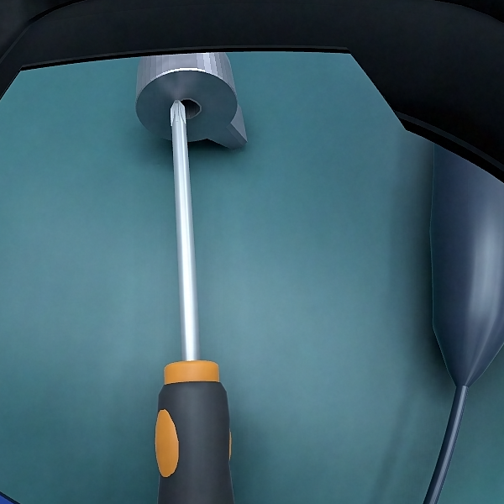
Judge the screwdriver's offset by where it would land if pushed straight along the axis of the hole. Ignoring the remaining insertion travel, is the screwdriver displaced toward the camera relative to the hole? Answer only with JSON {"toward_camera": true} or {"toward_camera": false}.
{"toward_camera": true}
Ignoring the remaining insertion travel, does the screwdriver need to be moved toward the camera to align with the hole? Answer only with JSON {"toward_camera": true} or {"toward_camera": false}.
{"toward_camera": false}
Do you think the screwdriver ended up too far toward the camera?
Yes
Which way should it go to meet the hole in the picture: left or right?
Right
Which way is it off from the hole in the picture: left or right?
Left
